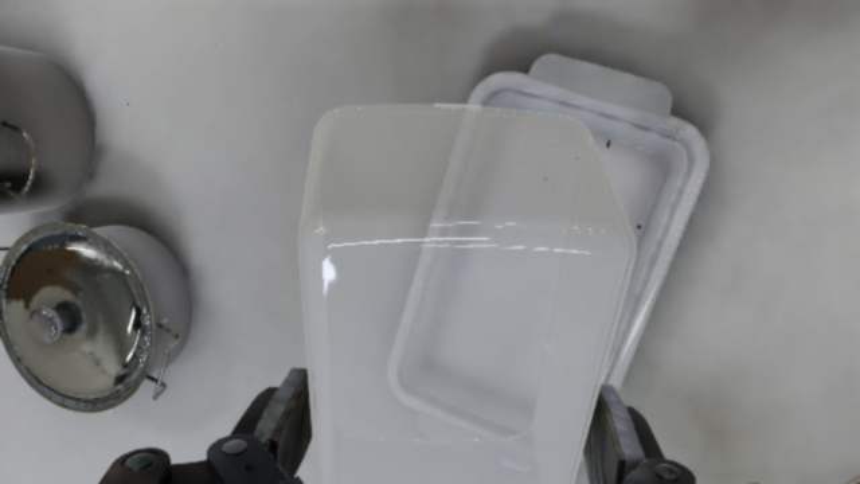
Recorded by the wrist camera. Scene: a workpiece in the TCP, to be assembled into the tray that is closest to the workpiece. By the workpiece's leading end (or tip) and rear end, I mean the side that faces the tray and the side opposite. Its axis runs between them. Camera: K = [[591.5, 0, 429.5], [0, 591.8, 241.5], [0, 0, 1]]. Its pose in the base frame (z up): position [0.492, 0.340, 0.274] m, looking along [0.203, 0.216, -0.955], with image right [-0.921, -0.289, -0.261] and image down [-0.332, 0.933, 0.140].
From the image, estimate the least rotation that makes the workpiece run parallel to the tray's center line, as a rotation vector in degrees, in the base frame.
[17, 22, 0]

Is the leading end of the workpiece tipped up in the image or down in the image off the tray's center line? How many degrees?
Up, 23 degrees

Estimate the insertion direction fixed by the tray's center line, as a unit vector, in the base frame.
[0.00, 0.00, -1.00]

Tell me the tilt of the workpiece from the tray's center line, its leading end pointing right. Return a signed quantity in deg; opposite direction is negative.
-15

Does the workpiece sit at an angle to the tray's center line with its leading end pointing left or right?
Left

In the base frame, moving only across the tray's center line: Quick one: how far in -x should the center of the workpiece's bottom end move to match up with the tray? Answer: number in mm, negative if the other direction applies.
26

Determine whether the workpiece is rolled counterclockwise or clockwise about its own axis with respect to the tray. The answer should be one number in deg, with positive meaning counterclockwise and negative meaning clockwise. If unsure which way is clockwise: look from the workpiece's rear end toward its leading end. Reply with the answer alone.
12

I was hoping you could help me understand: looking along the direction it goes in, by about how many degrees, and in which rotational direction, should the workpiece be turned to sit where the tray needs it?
12° clockwise

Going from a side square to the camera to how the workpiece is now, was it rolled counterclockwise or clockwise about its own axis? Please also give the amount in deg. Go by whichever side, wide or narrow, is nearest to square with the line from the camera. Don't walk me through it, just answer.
Clockwise, 7 degrees

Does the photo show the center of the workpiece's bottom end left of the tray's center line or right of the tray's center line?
Left

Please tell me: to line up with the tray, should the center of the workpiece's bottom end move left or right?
Right

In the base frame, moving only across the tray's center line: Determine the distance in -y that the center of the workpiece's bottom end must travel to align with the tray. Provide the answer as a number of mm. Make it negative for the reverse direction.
9

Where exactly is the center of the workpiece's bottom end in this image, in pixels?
x=442, y=302

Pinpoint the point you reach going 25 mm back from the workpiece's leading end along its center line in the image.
x=445, y=348
